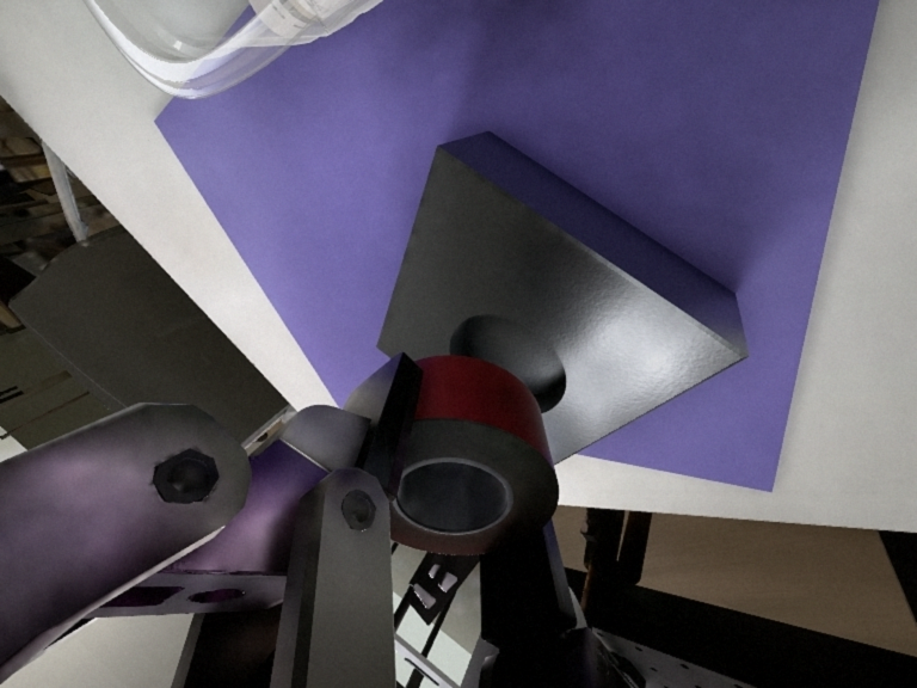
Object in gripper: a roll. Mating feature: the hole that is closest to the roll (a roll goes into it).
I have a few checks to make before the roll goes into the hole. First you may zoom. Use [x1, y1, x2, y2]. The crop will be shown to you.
[280, 130, 720, 570]
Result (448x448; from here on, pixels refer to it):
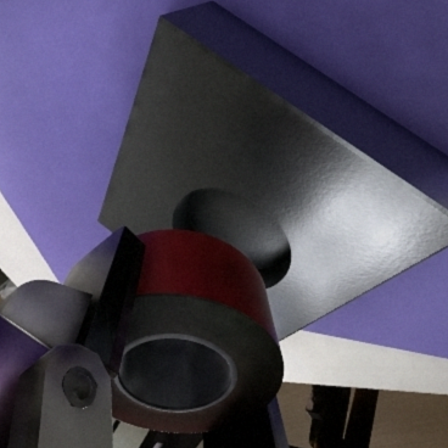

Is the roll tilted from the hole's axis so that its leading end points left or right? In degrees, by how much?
left, 21°

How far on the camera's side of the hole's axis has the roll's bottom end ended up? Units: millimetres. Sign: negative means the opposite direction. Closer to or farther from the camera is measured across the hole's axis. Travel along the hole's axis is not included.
12.4

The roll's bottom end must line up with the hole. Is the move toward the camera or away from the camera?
away

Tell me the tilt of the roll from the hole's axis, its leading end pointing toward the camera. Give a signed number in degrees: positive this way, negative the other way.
-17

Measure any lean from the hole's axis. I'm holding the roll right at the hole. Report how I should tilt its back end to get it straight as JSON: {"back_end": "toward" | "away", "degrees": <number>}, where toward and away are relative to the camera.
{"back_end": "away", "degrees": 17}
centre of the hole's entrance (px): [226, 243]
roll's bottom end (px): [178, 301]
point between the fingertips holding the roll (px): [177, 307]
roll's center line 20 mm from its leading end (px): [173, 359]
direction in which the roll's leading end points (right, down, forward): [0.05, -0.51, 0.86]
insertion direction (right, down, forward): [0.47, -0.56, 0.68]
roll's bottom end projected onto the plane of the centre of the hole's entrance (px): [231, 220]
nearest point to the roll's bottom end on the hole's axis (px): [175, 324]
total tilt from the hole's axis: 27°
